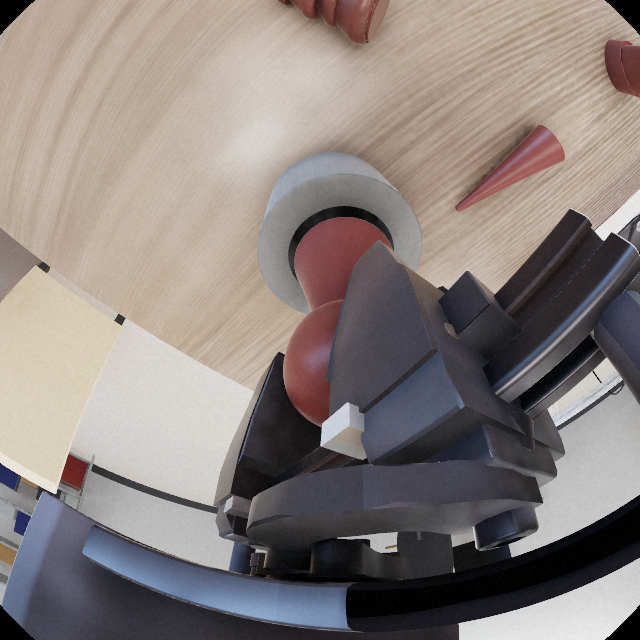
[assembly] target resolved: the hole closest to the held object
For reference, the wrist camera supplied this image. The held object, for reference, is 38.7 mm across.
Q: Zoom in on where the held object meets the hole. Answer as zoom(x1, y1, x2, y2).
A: zoom(210, 140, 420, 350)
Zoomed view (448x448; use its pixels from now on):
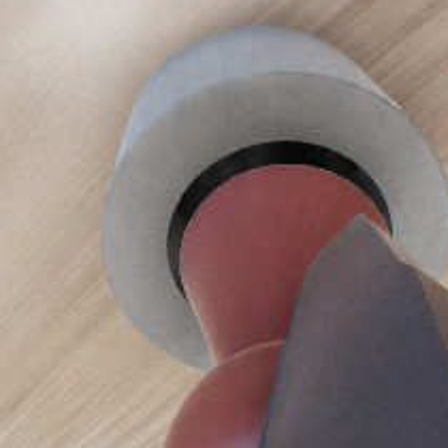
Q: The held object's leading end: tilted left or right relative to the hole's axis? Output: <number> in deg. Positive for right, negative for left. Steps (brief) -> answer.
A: Leading end at [286, 260]
10 mm back along its center line: [289, 287]
If it were straight, that would be at [293, 289]
The difference has a component of 3.6 px left
At about 5.85 px/mm, that's 3.6 / 5.85 = 0.6 mm
Its back end leans asin(0.6 / 10) = 3° that way, so its leading end points right
So: 3
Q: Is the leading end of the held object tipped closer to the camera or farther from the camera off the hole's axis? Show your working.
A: Leading end at [286, 260]
10 mm back along its center line: [289, 287]
If it were straight, that would be at [293, 289]
The difference has a component of 3.3 px closer to the camera
At about 4.86 px/mm, that's 3.3 / 4.86 = 0.7 mm
Its back end leans asin(0.7 / 10) = 4° that way, so its leading end points farther from the camera
So: Farther
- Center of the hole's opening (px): [281, 248]
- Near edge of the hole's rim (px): [255, 144]
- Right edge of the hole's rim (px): [392, 224]
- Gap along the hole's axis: 4.1 mm
